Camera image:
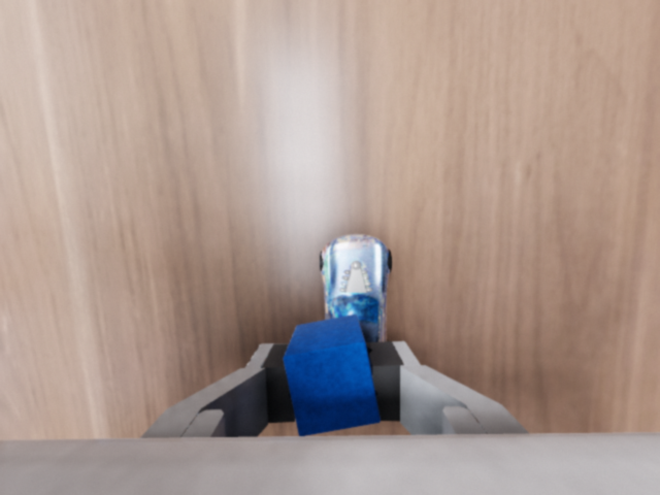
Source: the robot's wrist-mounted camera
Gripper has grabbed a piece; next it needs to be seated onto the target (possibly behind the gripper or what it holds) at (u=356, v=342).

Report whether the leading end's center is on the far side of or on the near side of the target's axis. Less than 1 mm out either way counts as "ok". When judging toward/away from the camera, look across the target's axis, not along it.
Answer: near side
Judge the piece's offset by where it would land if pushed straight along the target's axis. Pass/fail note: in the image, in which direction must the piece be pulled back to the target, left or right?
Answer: Right
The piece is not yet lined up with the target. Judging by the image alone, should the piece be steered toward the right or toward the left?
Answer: Toward the right
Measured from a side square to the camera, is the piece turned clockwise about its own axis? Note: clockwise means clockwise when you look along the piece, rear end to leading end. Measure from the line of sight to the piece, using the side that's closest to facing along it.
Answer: no
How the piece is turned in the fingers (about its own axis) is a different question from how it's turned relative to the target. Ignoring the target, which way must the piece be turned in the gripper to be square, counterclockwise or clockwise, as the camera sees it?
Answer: It must be turned clockwise in the gripper.
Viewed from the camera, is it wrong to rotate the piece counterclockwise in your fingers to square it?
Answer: Yes
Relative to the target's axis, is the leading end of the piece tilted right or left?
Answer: left
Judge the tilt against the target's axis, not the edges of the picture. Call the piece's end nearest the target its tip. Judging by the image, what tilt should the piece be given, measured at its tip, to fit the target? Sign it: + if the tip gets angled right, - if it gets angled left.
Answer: 3°
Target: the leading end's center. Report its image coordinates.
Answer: (332, 348)
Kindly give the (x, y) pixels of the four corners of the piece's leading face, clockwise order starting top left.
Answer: (296, 324), (356, 313), (367, 372), (308, 383)
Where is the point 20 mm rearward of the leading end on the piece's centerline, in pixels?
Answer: (332, 380)
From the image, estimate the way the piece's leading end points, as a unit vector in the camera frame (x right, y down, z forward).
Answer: [0.01, -0.04, 1.00]
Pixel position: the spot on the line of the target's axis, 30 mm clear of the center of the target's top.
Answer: (361, 395)
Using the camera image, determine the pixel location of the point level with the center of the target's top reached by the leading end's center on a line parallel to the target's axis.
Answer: (333, 338)
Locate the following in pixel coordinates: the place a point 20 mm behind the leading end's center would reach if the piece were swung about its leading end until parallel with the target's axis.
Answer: (328, 384)
